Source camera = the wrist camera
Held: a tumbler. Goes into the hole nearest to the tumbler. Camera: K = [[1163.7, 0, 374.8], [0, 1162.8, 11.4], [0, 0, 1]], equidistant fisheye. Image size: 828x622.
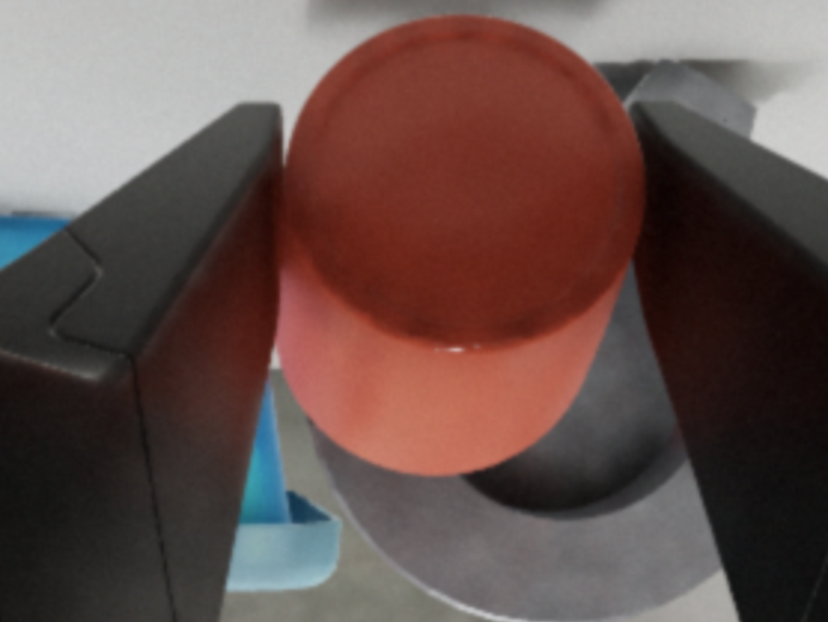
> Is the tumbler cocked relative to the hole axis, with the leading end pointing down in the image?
yes

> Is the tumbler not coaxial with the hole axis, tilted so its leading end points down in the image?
yes
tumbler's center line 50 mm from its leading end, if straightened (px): [484, 263]
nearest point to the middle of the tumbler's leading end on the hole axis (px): [606, 359]
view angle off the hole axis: 11.5 deg
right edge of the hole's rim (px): [717, 361]
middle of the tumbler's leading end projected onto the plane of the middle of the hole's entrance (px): [422, 329]
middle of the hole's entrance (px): [571, 368]
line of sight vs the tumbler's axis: 13.4 deg
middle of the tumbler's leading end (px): [435, 315]
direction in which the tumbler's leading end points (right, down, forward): [0.00, 0.47, 0.88]

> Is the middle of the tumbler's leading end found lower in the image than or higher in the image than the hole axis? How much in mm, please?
higher, 6.1 mm

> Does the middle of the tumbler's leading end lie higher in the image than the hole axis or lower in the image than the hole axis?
higher
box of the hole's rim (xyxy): [417, 217, 717, 520]
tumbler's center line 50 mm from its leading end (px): [464, 184]

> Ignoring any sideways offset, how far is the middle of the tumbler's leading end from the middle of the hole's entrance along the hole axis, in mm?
Hard to tell from nearly end-on: about 9 to 28 mm. A side view would help.
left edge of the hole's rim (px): [417, 371]
